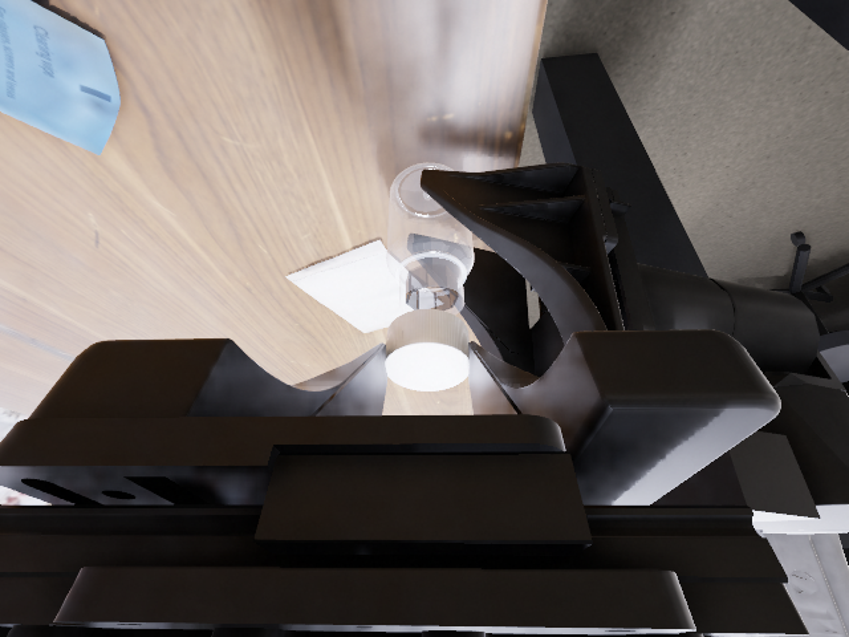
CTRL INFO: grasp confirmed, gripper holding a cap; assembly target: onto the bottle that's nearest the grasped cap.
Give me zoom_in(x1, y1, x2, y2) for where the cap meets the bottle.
zoom_in(330, 230, 510, 410)
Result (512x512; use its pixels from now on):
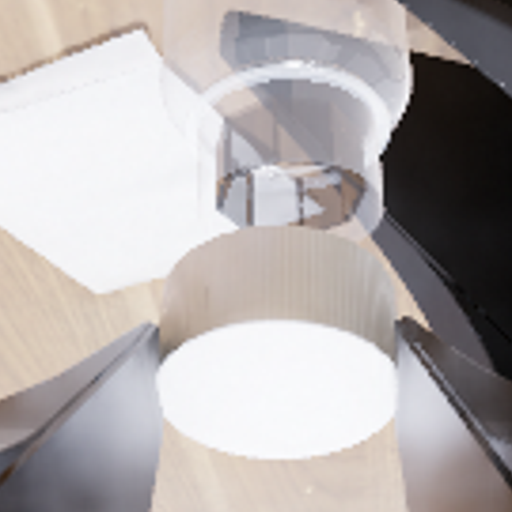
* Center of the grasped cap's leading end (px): (278, 302)
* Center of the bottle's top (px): (289, 200)
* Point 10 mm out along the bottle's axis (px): (290, 250)
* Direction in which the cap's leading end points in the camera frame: [0.01, -0.75, 0.66]
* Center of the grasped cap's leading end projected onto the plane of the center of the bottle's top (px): (276, 191)
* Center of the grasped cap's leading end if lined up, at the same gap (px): (291, 310)
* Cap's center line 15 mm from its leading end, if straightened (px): (280, 389)

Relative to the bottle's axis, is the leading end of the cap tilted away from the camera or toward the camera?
Away

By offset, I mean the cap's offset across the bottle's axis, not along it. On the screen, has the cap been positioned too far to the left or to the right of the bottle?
It has been positioned too far to the left.

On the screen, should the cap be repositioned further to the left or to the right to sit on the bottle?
It should be repositioned further to the right.

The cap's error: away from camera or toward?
Toward the camera.

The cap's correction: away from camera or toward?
Away from the camera.
